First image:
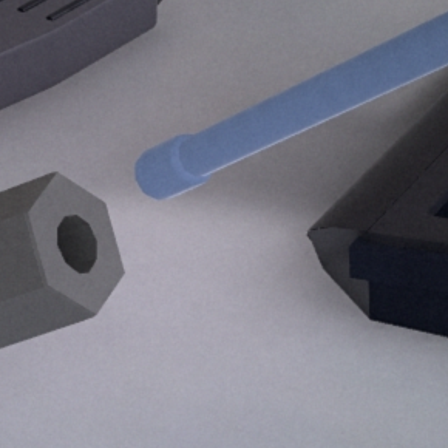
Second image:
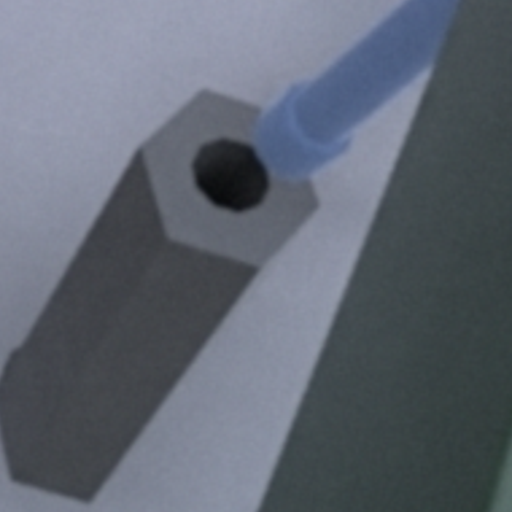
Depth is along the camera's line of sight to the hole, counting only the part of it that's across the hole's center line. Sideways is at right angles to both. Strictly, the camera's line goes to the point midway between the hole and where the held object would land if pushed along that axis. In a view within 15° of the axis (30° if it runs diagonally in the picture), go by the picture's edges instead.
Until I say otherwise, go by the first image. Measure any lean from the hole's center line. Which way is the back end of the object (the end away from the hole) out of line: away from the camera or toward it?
Toward it
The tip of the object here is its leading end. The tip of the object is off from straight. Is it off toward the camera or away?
away
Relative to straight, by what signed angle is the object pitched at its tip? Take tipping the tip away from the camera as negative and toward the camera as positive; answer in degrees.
-8°
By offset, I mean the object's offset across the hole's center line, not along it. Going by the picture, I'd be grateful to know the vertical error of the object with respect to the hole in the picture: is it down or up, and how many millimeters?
Up, 4.5 mm
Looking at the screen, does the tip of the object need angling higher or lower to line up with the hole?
Higher
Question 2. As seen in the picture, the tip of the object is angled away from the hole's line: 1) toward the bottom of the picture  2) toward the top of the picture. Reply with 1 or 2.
1
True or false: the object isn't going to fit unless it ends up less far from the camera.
False
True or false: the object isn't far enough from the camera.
True
